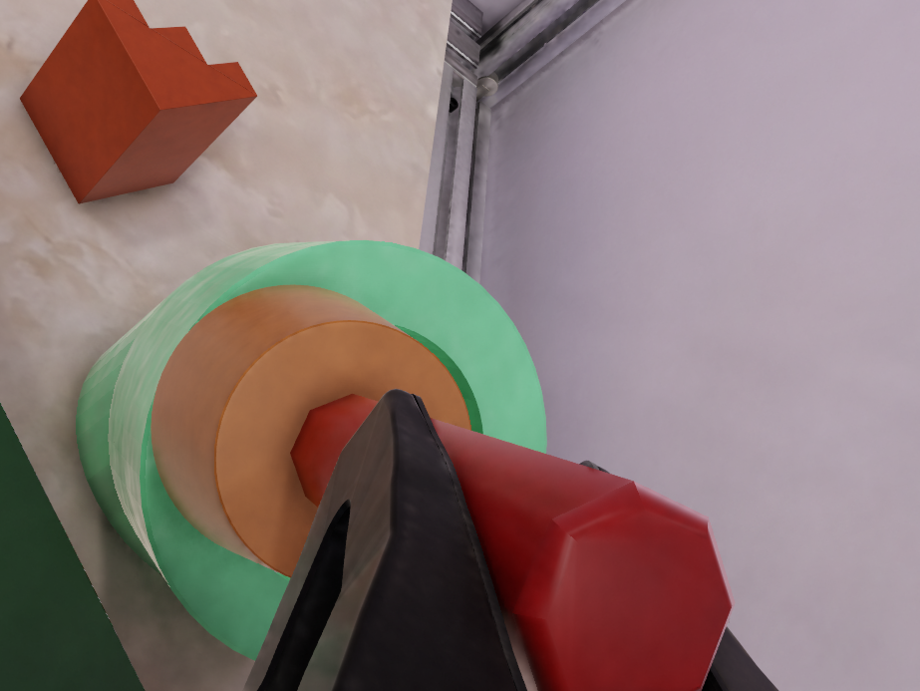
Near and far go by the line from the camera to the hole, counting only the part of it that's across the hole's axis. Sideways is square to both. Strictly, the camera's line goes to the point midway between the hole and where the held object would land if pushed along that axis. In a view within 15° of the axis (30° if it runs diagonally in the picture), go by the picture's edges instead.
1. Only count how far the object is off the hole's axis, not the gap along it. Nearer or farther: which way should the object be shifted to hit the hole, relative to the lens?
Farther
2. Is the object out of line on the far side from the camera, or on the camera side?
On the camera side, 22 mm.
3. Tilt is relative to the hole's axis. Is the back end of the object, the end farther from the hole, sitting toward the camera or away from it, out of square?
Toward the camera
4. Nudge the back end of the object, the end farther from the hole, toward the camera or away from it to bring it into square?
Away from it
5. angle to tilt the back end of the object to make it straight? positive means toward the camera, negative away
-8°
